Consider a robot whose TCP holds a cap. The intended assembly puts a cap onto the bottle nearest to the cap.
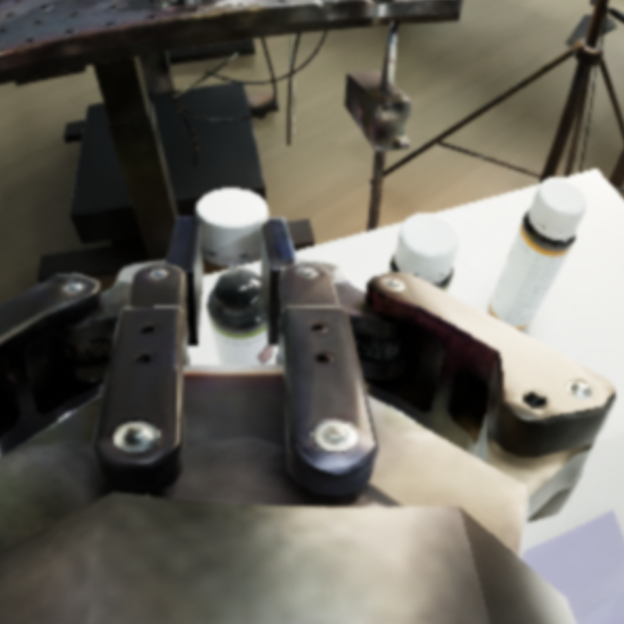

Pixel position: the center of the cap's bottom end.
(231, 244)
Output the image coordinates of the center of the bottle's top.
(238, 286)
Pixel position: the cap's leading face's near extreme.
(235, 267)
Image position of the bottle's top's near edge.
(241, 306)
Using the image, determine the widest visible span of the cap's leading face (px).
71 px
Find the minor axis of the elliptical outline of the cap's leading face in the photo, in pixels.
43 px
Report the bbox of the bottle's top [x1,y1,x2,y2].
[214, 268, 262, 306]
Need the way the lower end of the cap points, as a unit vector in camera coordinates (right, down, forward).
[0.00, 0.79, 0.61]
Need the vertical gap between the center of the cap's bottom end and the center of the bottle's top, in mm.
20.9 mm
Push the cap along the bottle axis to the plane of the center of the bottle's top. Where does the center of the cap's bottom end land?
(237, 286)
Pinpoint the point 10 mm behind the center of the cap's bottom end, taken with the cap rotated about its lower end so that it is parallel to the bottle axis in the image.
(228, 221)
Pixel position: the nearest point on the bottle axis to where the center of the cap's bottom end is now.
(232, 245)
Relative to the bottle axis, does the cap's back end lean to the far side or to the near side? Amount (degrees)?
far side, 11°
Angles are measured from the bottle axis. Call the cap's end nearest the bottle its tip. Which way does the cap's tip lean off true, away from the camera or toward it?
Toward
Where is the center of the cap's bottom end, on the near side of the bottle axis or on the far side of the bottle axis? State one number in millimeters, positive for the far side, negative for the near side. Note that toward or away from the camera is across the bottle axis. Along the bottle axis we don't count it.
0.3
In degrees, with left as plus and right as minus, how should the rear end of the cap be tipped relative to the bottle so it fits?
+7°
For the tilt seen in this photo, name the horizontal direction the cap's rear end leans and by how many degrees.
Right, 7°
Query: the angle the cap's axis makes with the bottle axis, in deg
13°
